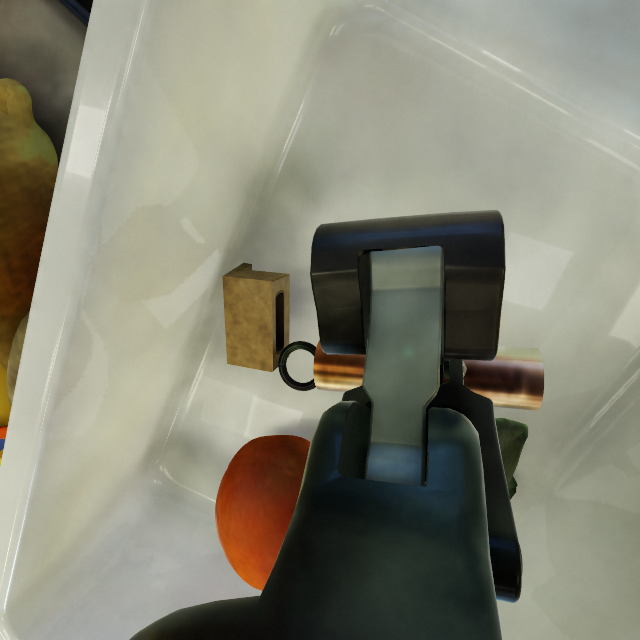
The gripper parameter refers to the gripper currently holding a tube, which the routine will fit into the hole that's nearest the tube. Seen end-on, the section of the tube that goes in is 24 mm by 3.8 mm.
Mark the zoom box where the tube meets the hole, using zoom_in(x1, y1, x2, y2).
zoom_in(190, 270, 430, 510)
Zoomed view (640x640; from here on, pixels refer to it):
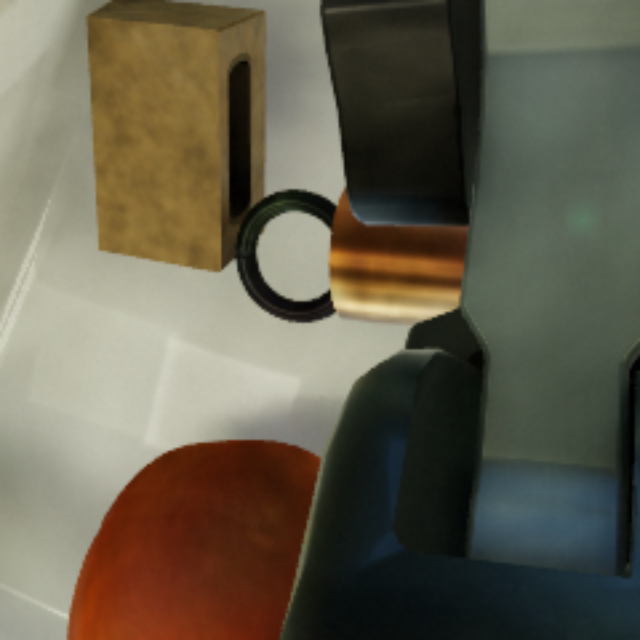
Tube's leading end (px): [235, 251]
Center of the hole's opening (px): [239, 140]
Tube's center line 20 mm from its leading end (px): [340, 259]
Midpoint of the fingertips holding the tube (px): [619, 241]
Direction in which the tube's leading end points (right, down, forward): [-0.95, -0.03, 0.31]
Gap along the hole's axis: 0.9 mm
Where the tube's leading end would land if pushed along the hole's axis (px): [231, 251]
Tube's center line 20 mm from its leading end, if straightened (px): [339, 270]

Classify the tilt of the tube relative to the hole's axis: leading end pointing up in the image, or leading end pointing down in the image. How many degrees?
Down, 5°

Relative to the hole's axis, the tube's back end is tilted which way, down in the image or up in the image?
Up

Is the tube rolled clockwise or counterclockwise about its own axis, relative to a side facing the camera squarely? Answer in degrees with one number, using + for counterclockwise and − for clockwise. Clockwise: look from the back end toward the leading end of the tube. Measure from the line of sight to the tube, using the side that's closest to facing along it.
13

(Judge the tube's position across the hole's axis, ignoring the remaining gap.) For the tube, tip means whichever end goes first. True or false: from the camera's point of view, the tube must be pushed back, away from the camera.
False

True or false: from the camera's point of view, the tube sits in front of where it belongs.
False

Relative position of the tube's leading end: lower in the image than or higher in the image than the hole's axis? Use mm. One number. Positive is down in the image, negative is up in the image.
19.8

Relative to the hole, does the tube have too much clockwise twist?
Yes.

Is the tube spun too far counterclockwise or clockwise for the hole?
Clockwise

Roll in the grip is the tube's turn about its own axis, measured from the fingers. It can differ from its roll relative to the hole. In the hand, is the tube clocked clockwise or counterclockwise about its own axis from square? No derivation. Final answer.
Clockwise
